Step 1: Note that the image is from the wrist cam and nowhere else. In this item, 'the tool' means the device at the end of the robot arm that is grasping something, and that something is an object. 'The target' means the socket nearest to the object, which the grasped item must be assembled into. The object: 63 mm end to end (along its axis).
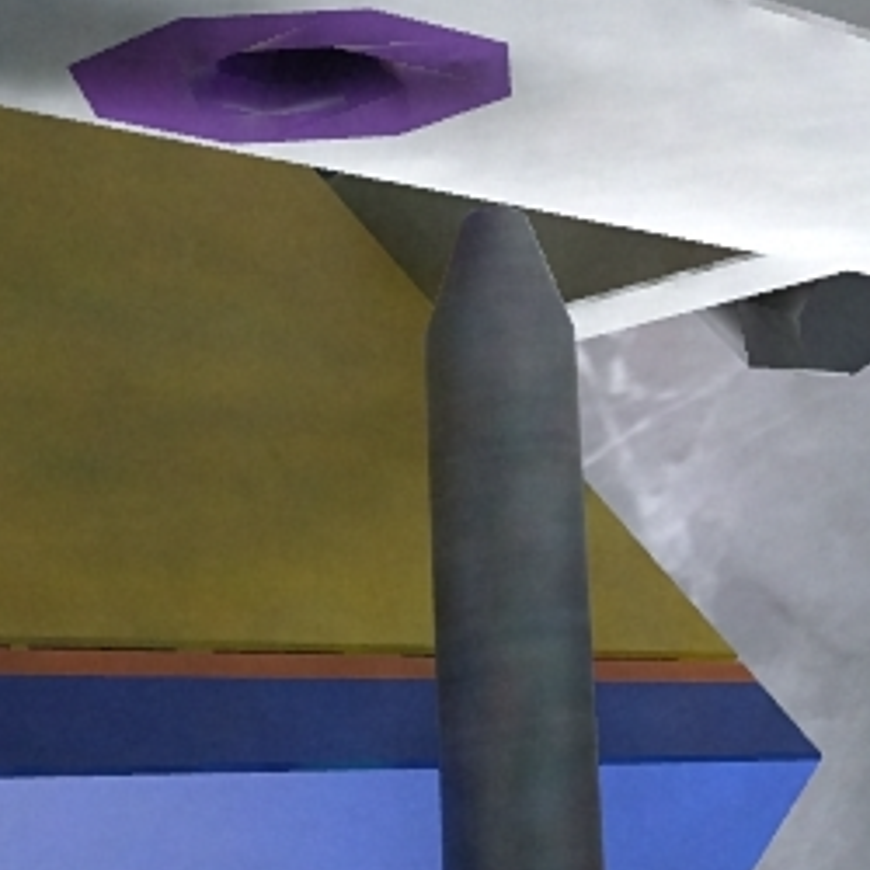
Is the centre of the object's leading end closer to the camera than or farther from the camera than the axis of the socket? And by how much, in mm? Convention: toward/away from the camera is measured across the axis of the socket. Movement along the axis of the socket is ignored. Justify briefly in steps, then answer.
Leading end at [494, 211], socket at [297, 81]
Gap along the axis ≈ 5.2 mm
Pushed straight in, it lands at [488, 87]
Its miss has a component of 13.3 px farther from the camera
Scale that way ≈ 7.39 px/mm
Offset = 13.3 / 7.39 = 1.8 mm
So: 1.8 mm farther
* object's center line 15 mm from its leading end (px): [511, 592]
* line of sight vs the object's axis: 76 degrees
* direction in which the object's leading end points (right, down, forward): [-0.06, -0.94, 0.33]
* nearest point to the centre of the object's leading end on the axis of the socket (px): [299, 208]
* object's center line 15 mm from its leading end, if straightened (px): [511, 592]
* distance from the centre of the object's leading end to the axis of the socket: 7.9 mm
